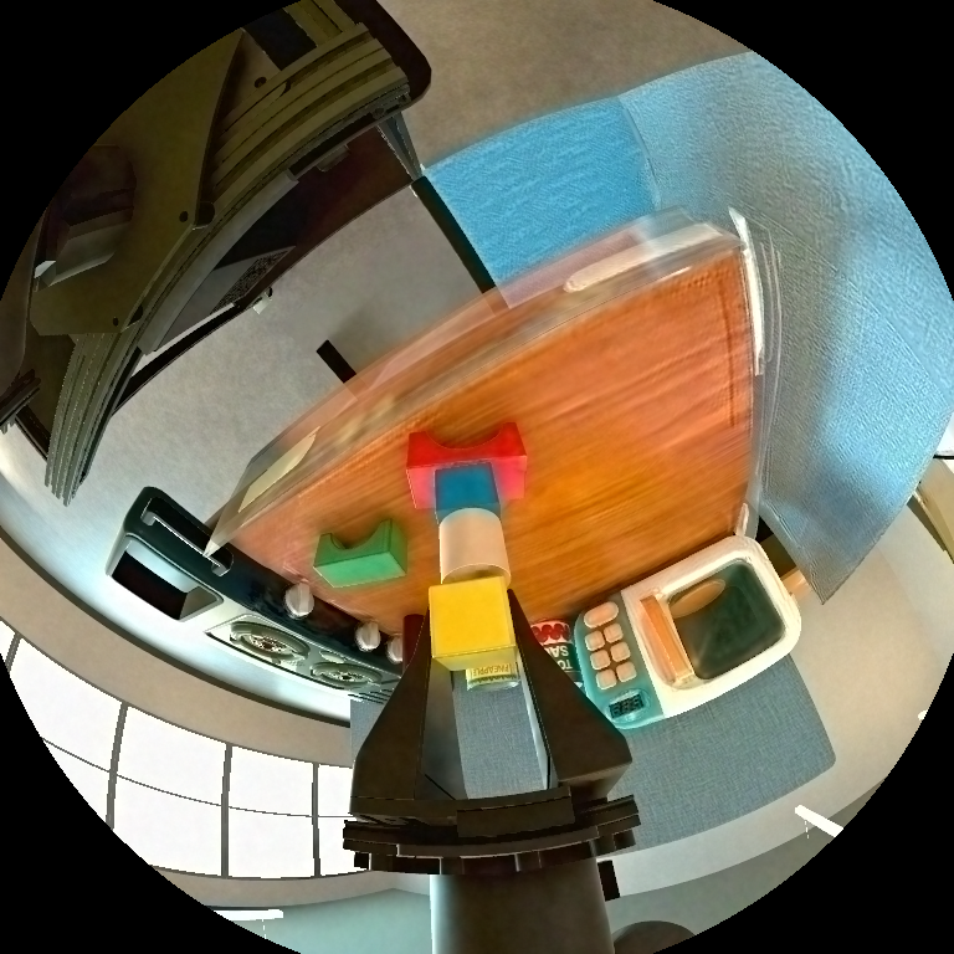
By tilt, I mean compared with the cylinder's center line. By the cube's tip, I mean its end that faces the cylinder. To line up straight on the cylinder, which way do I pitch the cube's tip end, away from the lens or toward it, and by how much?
Away from the lens, 6.8°
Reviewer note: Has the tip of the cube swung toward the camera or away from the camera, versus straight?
The tip has swung 6.8° toward the camera.
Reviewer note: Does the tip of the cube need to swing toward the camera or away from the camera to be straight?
The tip needs to swing 6.8° away from the camera.
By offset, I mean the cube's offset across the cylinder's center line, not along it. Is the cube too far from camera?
Yes
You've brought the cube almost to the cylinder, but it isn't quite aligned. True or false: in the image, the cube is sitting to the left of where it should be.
True
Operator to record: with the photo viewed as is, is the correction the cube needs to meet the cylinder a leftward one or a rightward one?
Rightward
